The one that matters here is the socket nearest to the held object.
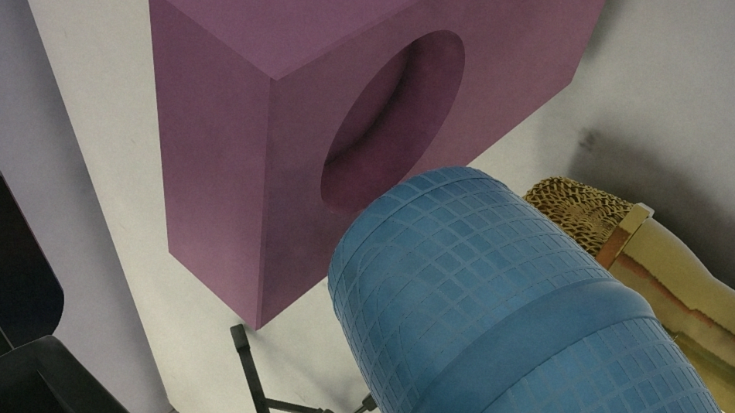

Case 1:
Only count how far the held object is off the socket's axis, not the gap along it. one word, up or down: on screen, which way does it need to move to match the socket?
up
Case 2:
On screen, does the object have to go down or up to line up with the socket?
Up
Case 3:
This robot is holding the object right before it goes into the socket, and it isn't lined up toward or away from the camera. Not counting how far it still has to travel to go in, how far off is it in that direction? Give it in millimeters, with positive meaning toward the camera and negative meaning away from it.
+2 mm
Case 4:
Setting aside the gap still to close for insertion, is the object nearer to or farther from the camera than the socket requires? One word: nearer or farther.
nearer
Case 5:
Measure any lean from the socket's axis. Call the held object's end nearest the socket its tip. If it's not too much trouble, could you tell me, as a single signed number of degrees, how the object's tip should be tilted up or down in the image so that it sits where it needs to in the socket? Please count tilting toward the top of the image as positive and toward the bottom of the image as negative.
-11°
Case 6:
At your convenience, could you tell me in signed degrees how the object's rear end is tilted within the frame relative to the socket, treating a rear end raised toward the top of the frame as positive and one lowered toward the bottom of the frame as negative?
-11°
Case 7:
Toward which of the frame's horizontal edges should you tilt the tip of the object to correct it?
Toward the bottom edge
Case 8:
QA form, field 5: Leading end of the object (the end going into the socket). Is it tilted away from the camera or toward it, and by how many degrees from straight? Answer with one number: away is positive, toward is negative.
15°
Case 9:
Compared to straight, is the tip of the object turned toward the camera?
No
